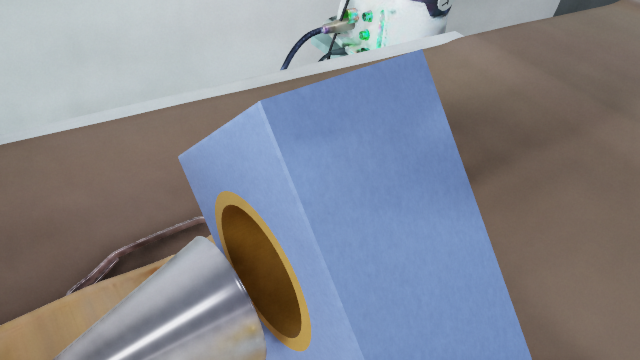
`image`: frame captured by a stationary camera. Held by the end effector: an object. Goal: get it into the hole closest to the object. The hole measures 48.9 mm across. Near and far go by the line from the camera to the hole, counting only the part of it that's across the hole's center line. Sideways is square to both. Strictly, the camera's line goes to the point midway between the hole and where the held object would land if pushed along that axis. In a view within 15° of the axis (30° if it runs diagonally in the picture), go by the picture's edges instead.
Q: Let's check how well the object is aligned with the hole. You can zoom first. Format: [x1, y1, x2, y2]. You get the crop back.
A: [120, 110, 370, 360]
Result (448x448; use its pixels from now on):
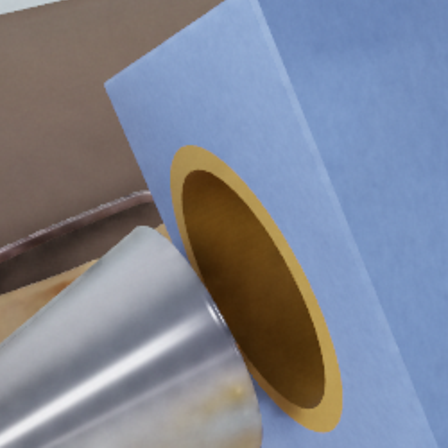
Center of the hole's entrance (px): (246, 289)
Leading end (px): (193, 338)
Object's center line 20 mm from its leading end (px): (93, 396)
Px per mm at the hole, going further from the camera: 1.7
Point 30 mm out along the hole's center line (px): (93, 375)
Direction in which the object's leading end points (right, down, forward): [0.77, -0.36, 0.53]
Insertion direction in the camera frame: [0.78, -0.37, 0.51]
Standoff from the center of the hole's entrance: 11 mm
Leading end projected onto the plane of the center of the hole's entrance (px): (240, 311)
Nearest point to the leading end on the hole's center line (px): (196, 317)
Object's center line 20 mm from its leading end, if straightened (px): (92, 396)

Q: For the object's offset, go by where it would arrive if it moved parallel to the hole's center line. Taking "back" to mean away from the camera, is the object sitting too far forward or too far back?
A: too far back

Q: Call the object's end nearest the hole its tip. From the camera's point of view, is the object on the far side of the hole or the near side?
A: The far side

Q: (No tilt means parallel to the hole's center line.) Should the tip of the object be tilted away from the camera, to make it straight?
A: No
